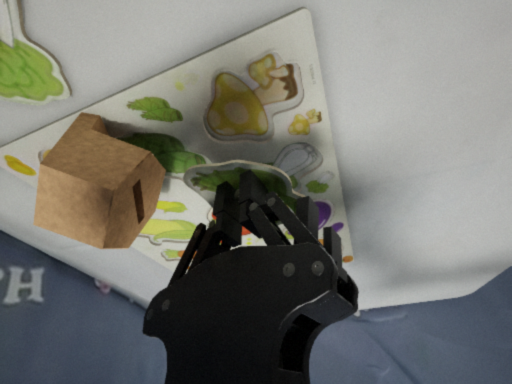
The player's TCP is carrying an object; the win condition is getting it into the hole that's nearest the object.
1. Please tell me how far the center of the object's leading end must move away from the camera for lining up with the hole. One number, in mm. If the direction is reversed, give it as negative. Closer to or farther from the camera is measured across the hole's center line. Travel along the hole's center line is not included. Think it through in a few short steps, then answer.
Leading end at (183, 175), hole at (139, 203)
Gap along the axis ≈ 19.5 mm
Pushed straight in, it lands at (152, 163)
Its miss has a component of 3.6 px toward the camera
Scale that way ≈ 0.7 px/mm
Offset = 3.6 / 0.7 = 5.1 mm
=> 5.1

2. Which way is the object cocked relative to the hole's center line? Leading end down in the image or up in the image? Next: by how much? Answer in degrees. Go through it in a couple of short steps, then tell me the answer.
Leading end at (183, 175)
50 mm back along its center line: (263, 200)
If it were straight, that would be at (262, 204)
The difference has a component of 4.5 px up in the image
At about 1.65 px/mm, that's 4.5 / 1.65 = 2.7 mm
Its back end leans asin(2.7 / 50) = 3° that way, so its leading end points down in the image
=> down, 3°

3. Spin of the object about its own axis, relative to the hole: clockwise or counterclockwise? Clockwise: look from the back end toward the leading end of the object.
clockwise

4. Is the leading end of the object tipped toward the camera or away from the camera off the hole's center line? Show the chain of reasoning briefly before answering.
If it were straight, the object would be seen about 74° from end-on
It's seen about 78° from end-on
Its back end leans 78 - 74 = 4° away from the camera, so its leading end points toward the camera
=> toward
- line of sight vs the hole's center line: 68°
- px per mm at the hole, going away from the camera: 0.7
